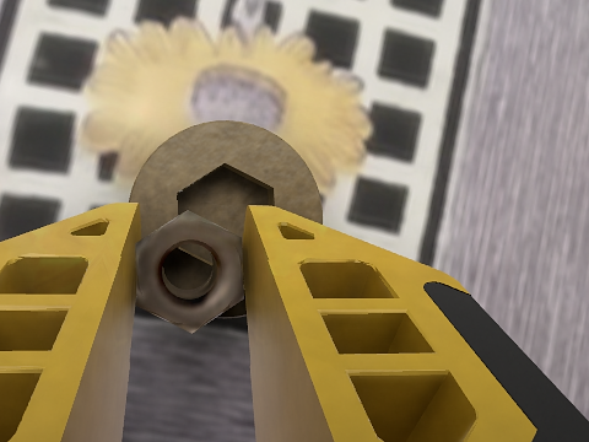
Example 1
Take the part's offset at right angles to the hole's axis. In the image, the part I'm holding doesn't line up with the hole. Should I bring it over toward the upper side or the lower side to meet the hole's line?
upper

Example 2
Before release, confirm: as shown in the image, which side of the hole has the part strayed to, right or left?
Left

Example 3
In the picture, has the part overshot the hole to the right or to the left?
It has overshot to the left.
